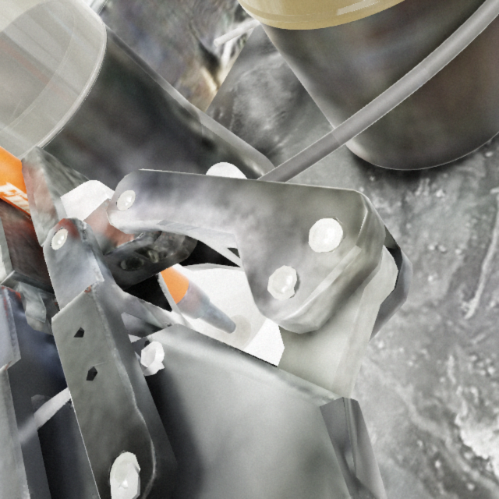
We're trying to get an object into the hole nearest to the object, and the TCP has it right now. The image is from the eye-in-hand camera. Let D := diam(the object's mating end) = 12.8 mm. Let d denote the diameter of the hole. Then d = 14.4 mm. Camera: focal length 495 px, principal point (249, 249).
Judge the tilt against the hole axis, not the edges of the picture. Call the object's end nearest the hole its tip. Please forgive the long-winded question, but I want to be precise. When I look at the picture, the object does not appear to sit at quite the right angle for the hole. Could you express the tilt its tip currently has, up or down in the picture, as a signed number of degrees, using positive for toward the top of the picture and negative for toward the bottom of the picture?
-4.3°
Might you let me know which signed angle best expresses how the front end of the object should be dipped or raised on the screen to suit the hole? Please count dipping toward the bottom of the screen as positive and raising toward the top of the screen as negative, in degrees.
-4.3°
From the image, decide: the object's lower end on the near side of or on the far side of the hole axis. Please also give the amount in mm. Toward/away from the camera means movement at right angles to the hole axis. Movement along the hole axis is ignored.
Far side, 0.2 mm
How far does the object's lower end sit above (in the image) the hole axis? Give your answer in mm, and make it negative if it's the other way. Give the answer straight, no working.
0.2
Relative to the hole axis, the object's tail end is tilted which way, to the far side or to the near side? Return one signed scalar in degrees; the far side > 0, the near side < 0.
11.1
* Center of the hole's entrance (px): (236, 331)
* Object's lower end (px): (234, 330)
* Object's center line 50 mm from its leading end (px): (148, 272)
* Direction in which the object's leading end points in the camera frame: [0.59, 0.51, 0.63]
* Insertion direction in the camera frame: [0.49, 0.40, 0.78]
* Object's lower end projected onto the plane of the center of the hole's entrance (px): (235, 330)
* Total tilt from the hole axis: 11.9°
